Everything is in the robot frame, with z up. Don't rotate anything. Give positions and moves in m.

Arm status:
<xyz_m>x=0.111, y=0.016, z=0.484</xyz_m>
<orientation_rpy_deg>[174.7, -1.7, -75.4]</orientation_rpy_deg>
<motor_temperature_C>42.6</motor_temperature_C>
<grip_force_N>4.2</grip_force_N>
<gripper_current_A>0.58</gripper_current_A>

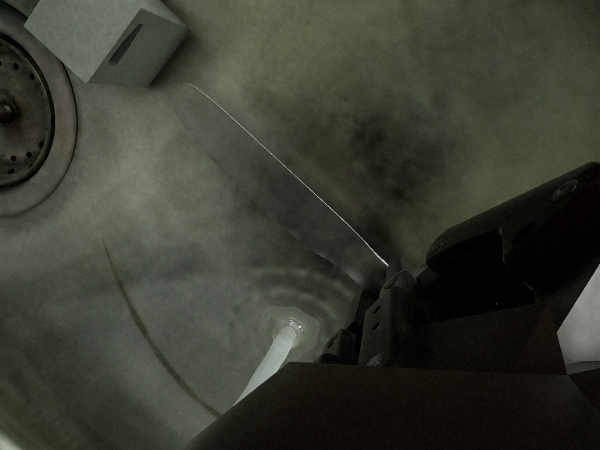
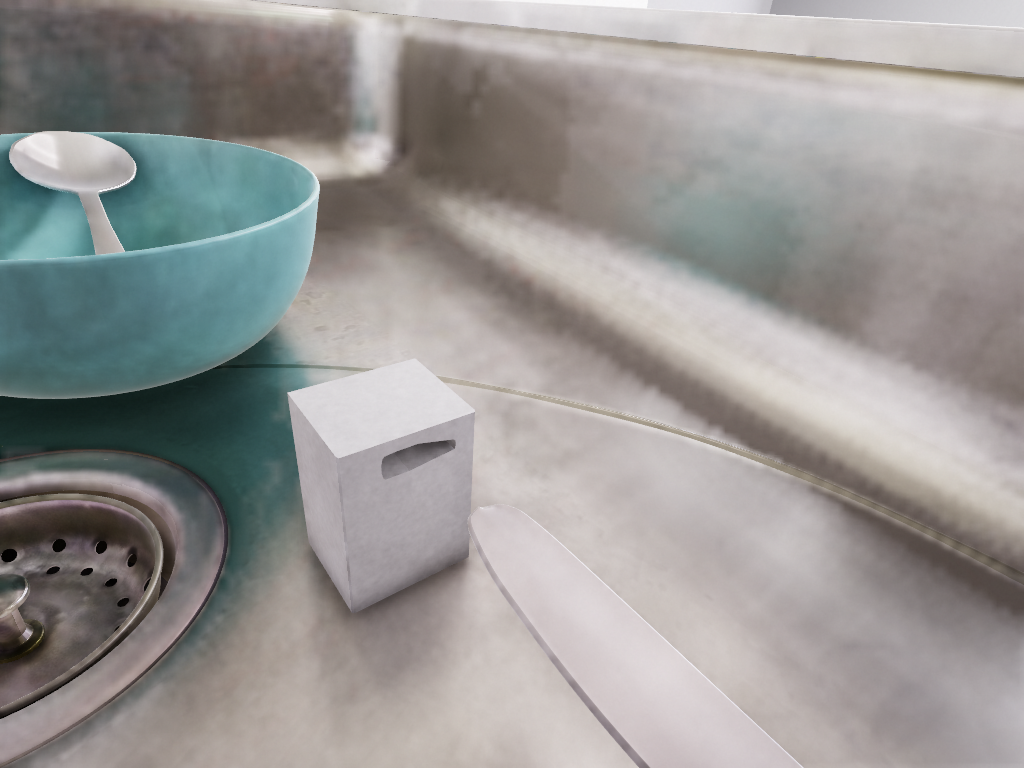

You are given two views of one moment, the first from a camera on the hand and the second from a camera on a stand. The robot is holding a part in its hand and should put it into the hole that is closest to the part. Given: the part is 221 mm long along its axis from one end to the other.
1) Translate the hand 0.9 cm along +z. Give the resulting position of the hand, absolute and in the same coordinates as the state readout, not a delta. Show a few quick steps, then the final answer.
Now at x=0.111, y=0.016, z=0.484
Move by x=0.000, y=0.000, z=0.009
x: 0.111 + 0.000 = 0.111
y: 0.016 + 0.000 = 0.016
z: 0.484 + 0.009 = 0.493
Final answer: x=0.111, y=0.016, z=0.493
